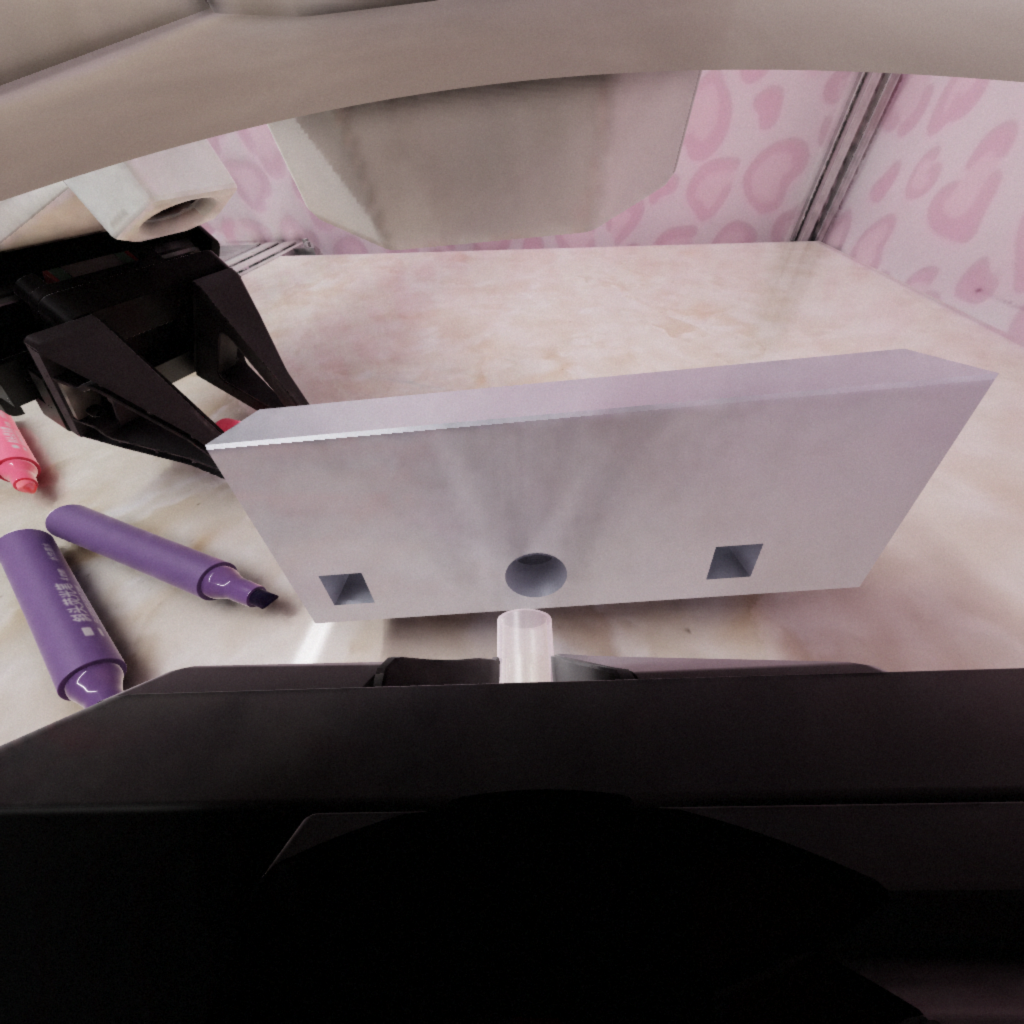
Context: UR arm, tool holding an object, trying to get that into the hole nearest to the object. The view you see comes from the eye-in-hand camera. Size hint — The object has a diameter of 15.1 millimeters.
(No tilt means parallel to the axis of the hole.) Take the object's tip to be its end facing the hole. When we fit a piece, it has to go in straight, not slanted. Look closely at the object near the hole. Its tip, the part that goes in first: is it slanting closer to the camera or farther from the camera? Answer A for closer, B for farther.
A
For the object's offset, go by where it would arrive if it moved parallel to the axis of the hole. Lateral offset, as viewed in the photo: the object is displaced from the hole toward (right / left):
Left
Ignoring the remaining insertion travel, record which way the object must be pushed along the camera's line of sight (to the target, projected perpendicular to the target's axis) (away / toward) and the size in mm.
Toward, 12 mm
